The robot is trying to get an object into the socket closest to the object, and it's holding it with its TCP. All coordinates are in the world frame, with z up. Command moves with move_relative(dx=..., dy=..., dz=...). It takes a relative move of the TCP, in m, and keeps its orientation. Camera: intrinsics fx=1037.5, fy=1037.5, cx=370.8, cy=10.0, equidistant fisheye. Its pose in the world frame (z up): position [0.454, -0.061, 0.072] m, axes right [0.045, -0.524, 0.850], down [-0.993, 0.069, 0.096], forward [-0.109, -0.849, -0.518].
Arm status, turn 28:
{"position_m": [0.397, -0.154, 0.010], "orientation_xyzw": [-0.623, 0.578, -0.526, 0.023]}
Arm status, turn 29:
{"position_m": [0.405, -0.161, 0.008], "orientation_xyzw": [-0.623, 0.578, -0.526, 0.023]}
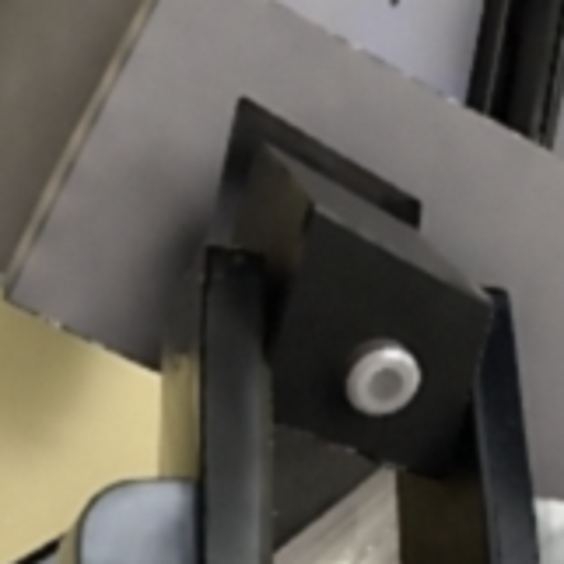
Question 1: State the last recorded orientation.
[-0.623, 0.578, -0.526, 0.023]

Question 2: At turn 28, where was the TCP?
[0.397, -0.154, 0.010]
